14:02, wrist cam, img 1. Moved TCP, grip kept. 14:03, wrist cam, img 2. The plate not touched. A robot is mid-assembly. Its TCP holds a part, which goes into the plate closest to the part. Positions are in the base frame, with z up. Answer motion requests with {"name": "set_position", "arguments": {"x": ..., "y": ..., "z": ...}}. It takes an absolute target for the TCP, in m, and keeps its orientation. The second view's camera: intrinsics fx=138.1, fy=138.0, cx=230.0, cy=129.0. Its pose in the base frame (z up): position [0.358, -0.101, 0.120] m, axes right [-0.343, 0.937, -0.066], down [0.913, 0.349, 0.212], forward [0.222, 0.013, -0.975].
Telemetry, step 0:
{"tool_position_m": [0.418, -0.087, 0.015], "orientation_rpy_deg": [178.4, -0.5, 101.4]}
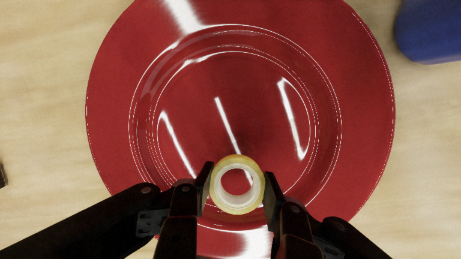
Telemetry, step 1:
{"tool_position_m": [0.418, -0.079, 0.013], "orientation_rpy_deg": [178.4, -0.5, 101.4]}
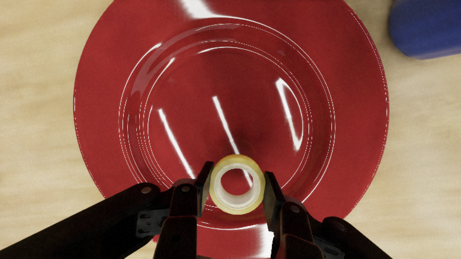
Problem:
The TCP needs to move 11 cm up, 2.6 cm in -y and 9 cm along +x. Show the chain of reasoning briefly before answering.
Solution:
Now at [0.418, -0.079, 0.013]
Move by [0.090, -0.026, 0.110]
x: 0.418 + 0.090 = 0.508
y: -0.079 - 0.026 = -0.105
z: 0.013 + 0.110 = 0.123
Answer: {"name": "set_position", "arguments": {"x": 0.508, "y": -0.105, "z": 0.123}}
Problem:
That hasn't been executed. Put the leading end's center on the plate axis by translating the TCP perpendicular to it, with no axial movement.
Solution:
{"name": "set_position", "arguments": {"x": 0.392, "y": -0.103, "z": 0.013}}
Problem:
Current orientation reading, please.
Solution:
[178.4, -0.5, 101.4]
